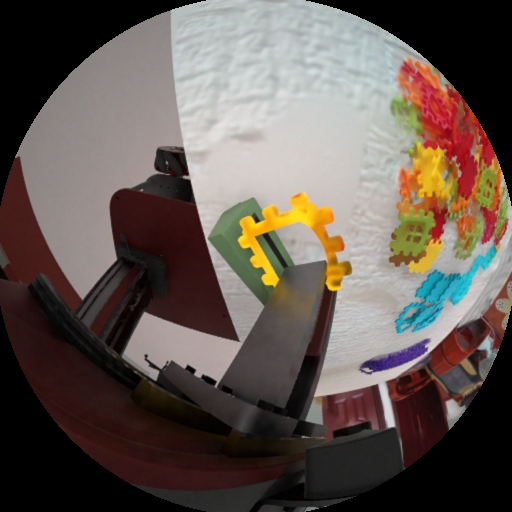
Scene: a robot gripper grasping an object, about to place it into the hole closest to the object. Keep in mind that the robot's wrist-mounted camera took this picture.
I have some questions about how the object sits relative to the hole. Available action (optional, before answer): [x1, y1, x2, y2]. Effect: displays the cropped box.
[60, 100, 370, 410]
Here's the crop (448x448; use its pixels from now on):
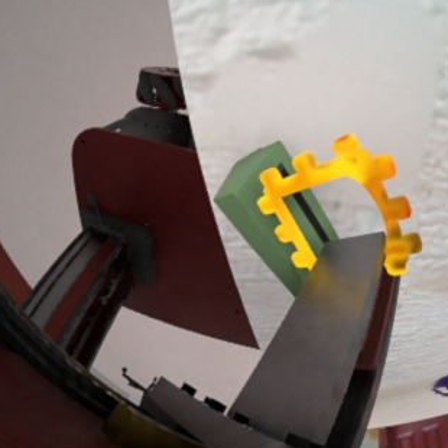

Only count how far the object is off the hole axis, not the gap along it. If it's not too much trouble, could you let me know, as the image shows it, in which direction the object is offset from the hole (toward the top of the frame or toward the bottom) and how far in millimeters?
Toward the bottom of the frame, 8.3 mm

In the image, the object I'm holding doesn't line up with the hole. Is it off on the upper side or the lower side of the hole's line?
lower

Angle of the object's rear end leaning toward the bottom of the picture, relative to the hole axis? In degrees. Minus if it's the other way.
-4

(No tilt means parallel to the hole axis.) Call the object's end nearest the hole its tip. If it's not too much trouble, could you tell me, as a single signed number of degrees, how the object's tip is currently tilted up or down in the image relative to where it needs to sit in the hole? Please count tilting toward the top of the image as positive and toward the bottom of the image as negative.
-4°

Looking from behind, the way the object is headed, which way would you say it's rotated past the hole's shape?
Clockwise.

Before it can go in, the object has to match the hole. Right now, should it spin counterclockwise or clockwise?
counterclockwise

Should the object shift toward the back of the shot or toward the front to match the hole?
Toward the back

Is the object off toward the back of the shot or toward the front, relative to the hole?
Toward the front
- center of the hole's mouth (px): [308, 212]
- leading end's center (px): [278, 234]
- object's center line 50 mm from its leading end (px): [397, 207]
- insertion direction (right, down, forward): [-0.76, 0.12, 0.64]
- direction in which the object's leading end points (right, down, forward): [-0.75, 0.19, 0.64]
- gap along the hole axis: 8.7 mm
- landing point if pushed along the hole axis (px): [263, 236]
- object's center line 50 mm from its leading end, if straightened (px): [399, 218]
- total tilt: 4°
